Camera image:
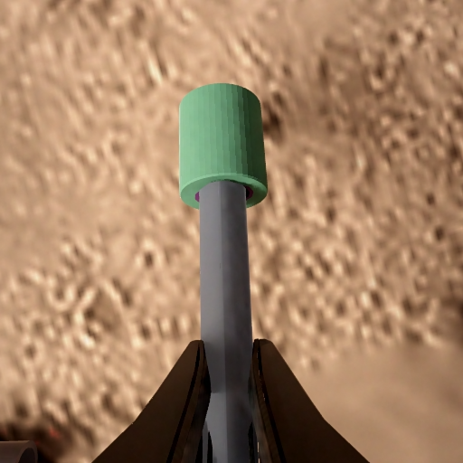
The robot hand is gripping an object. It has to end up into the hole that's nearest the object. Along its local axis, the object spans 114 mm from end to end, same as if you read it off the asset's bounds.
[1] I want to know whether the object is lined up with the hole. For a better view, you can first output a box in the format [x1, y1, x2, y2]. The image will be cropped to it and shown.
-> [120, 160, 370, 410]
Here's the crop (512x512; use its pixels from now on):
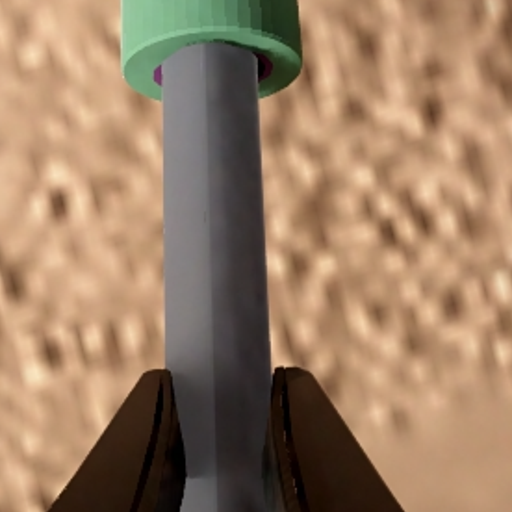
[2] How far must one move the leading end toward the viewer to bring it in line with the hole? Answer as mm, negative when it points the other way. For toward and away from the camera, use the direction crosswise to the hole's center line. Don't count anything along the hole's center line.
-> -4.0
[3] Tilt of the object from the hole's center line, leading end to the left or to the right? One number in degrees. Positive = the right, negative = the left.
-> 0.8
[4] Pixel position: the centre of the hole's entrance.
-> (212, 72)
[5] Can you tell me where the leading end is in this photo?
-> (209, 63)
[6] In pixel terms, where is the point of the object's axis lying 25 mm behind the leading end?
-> (214, 252)
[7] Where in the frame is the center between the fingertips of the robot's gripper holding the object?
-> (219, 417)
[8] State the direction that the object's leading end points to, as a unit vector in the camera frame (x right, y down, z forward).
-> [-0.03, -0.95, 0.32]
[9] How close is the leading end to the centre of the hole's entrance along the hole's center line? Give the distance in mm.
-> 0.5 mm
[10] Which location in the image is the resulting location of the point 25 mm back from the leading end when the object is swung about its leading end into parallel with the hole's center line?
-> (217, 251)
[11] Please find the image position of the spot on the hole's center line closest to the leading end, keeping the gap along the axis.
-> (212, 76)
